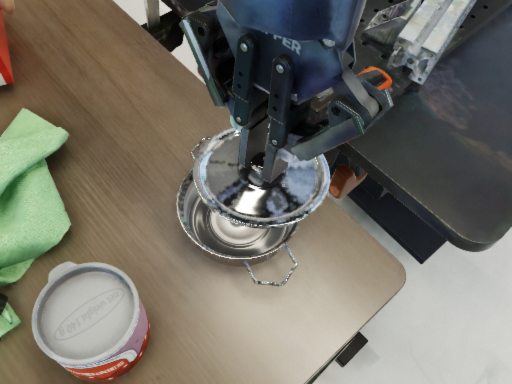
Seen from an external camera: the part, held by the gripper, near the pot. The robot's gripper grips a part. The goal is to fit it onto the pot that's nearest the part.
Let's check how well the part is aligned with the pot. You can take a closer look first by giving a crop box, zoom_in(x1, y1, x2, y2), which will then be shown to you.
zoom_in(70, 30, 370, 330)
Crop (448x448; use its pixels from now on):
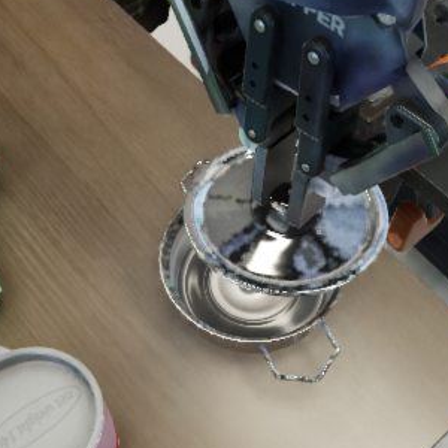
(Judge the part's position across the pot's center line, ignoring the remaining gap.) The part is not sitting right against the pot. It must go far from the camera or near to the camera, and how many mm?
Near to the camera, by 3.5 mm.
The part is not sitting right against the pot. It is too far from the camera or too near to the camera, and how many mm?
Too far from the camera, by 3.5 mm.
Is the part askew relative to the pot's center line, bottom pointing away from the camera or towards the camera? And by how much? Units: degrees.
6° towards
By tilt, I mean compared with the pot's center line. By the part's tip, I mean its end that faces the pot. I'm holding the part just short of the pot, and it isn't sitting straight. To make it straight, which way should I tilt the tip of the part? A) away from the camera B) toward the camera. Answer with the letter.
A
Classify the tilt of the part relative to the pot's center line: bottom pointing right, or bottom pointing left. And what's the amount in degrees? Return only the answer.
1° right
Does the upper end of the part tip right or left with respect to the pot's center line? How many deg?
1° left
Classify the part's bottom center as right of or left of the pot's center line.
Right
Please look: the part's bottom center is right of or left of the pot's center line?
Right
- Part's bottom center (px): [286, 212]
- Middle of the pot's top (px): [254, 254]
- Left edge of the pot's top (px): [158, 246]
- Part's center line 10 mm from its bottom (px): [287, 199]
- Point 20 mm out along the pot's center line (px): [255, 234]
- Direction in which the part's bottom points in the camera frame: [-0.05, 0.62, 0.79]
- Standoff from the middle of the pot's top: 36.3 mm
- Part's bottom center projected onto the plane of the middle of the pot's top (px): [281, 251]
